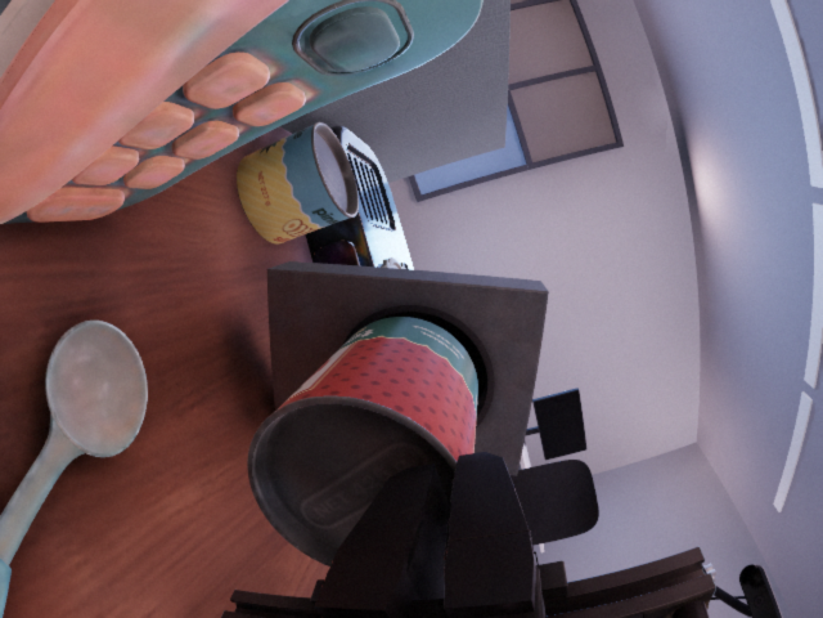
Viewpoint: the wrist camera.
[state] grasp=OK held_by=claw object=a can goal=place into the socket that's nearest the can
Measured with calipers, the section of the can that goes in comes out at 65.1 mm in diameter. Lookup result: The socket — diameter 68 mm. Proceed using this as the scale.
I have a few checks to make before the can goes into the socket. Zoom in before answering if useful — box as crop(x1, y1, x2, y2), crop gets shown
crop(230, 280, 520, 570)
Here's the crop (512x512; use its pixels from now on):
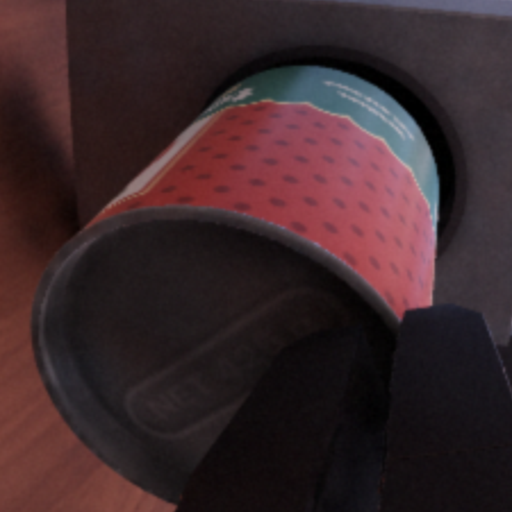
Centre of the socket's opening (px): (323, 183)
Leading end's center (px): (309, 188)
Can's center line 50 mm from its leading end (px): (261, 292)
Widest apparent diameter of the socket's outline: 260 px
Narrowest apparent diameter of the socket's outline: 231 px
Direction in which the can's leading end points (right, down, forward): [0.17, -0.23, 0.96]
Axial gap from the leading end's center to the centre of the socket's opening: 5.1 mm
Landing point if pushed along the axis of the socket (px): (313, 180)
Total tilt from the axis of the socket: 1°
